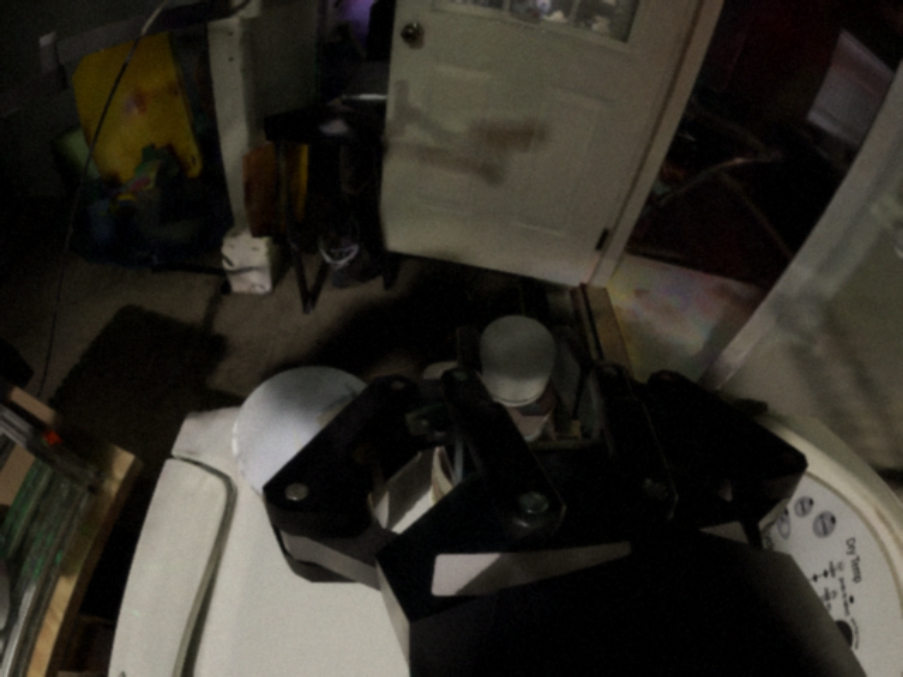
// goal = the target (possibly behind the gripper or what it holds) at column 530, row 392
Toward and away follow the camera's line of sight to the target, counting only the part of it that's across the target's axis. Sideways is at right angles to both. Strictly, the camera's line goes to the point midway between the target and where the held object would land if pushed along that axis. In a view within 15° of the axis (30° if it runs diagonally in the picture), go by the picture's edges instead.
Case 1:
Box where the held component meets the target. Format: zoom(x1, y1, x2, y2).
zoom(390, 290, 580, 480)
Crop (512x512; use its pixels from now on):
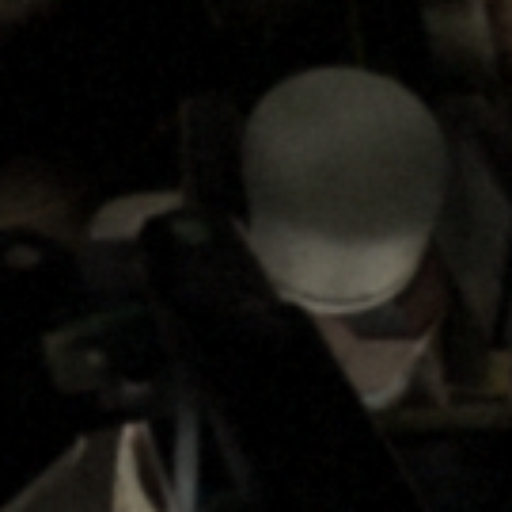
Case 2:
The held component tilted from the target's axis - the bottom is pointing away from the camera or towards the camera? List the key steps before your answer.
Bottom at [328, 221]
20 mm back along its center line: [350, 152]
If it were straight, that would be at [362, 137]
The difference has a component of 17.2 px towards the camera
At about 5.23 px/mm, that's 17.2 / 5.23 = 3.3 mm
Its tail end leans asin(3.3 / 20) = 9° that way, so its bottom points away from the camera
So: away
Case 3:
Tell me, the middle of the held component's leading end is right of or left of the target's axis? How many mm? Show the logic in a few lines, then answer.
Bottom at [328, 221], target at [378, 275]
Gap along the axis ≈ 9.9 mm
Pushed straight on, it lands at [313, 258]
Its miss has a component of 66.2 px left
Scale that way ≈ 6.2 px/mm
Offset = 66.2 / 6.2 = 10.7 mm
So: left, 10.7 mm
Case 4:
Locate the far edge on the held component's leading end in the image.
[363, 145]
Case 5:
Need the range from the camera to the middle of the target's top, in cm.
18.8 cm
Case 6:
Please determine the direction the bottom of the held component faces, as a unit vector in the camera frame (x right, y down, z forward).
[-0.04, 0.54, 0.84]
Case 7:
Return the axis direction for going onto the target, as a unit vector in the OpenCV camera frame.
[-0.13, 0.65, 0.75]
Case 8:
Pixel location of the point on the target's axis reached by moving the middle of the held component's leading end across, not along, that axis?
[395, 239]
